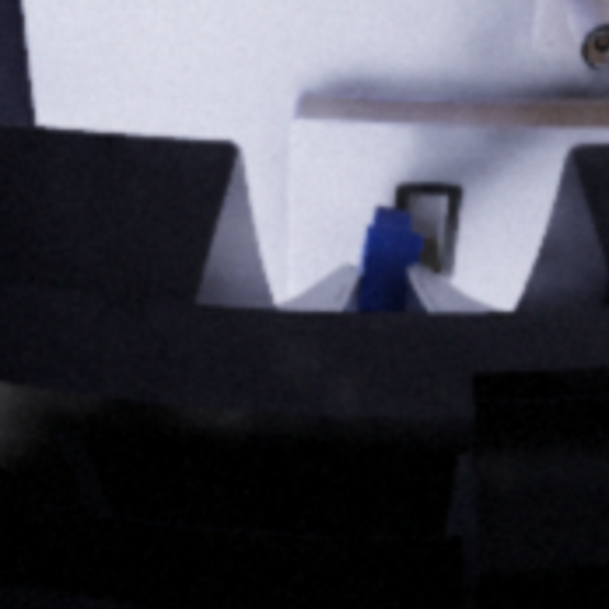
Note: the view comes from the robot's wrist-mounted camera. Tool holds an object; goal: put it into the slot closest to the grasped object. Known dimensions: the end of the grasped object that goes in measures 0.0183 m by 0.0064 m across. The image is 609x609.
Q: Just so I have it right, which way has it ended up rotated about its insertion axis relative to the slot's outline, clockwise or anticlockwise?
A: Clockwise
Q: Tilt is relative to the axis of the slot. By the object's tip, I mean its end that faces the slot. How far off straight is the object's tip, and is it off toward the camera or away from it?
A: 8°, away from the camera
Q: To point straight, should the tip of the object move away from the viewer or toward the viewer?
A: toward
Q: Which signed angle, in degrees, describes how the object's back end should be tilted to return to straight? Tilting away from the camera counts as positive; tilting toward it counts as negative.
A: +8°
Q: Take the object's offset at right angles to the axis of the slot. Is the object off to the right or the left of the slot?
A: It's off to the left.
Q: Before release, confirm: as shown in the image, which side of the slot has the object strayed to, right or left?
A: Left
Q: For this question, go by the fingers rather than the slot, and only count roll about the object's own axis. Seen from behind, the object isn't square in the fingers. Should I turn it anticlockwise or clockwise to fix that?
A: anticlockwise
